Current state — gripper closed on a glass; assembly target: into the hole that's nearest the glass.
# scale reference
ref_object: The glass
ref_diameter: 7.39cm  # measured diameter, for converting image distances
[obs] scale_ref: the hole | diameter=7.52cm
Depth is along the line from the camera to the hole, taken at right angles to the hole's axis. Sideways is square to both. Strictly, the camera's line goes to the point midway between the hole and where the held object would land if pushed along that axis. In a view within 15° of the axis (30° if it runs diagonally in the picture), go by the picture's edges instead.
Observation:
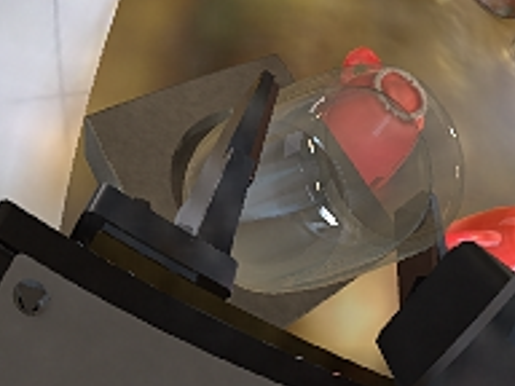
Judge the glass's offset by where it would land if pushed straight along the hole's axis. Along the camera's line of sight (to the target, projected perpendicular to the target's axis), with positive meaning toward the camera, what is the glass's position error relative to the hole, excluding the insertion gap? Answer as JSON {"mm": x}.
{"mm": 11}
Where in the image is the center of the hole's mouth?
(255, 181)
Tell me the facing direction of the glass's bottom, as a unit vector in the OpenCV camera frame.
[-0.54, 0.21, 0.82]
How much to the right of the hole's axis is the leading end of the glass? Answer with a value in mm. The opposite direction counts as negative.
10
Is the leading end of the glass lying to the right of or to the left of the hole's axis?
Right
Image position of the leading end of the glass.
(271, 201)
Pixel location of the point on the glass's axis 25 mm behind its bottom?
(301, 190)
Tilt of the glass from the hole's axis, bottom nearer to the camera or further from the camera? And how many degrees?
Further, 7.6°
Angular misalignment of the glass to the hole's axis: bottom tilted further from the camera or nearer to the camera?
Further
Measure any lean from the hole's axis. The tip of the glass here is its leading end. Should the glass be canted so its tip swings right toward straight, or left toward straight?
Right
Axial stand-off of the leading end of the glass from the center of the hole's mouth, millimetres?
13 mm
